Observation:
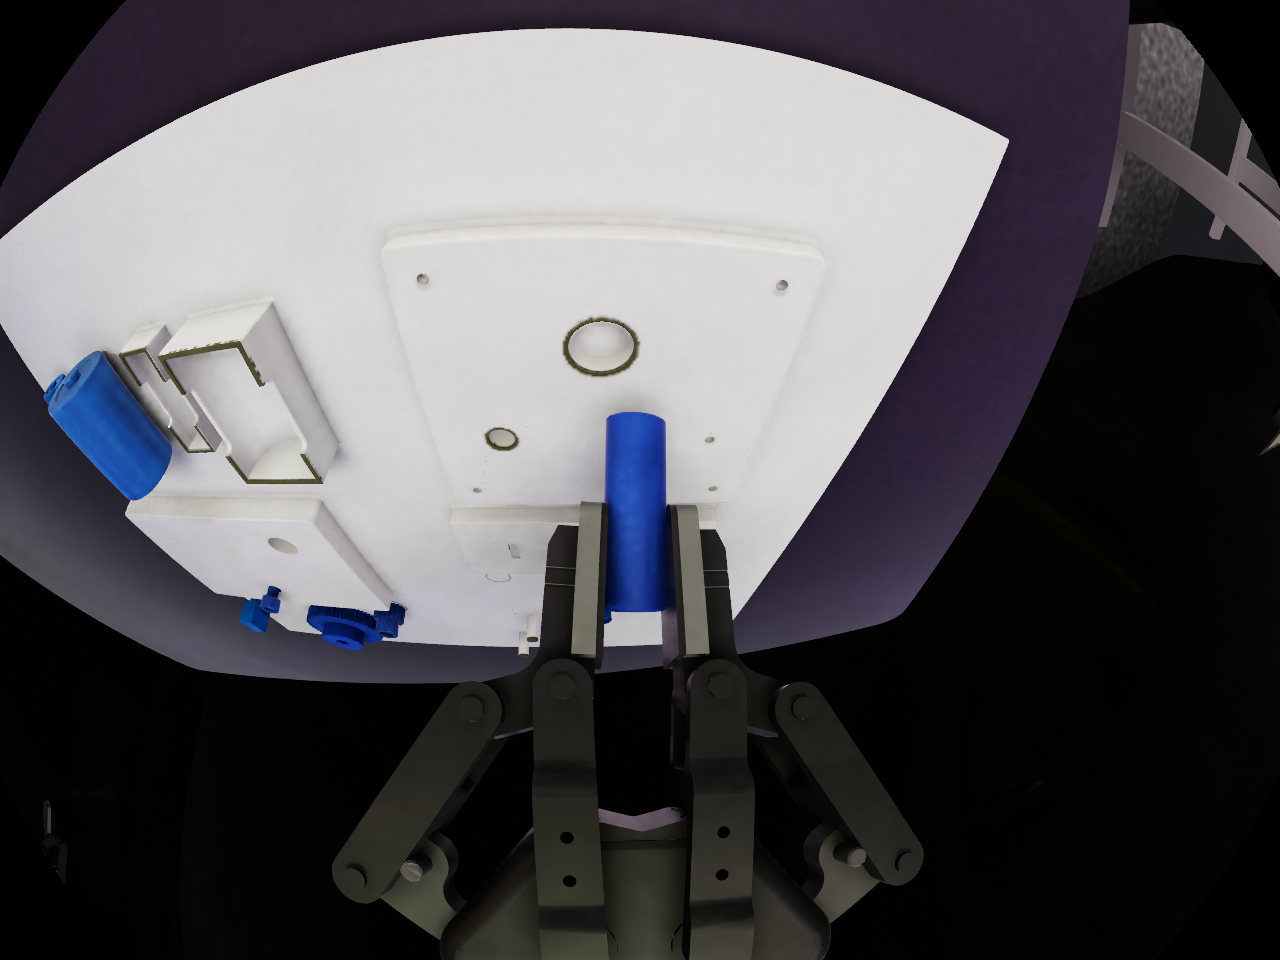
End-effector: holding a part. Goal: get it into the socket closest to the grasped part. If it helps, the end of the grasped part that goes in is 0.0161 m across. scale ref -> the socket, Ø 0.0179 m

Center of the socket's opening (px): (601, 348)
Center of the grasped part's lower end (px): (635, 419)
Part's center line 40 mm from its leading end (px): (634, 574)
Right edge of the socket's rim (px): (634, 346)
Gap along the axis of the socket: 17.5 mm
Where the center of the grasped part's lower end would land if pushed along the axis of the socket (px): (632, 375)
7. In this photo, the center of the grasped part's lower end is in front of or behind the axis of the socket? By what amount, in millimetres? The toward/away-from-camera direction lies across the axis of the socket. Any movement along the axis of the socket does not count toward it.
Behind, 10.3 mm
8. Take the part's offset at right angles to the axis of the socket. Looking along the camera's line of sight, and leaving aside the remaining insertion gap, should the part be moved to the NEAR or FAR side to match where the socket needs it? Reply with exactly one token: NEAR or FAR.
NEAR
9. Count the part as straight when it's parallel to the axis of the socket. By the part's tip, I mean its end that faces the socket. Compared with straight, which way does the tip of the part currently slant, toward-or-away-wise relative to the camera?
Toward the camera
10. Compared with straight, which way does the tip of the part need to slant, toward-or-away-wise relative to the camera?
Away from the camera
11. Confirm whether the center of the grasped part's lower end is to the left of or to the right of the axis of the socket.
Right
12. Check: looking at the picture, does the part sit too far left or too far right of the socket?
Too far right
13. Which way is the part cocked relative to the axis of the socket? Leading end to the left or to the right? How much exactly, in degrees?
Right, 4 degrees
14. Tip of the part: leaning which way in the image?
Right
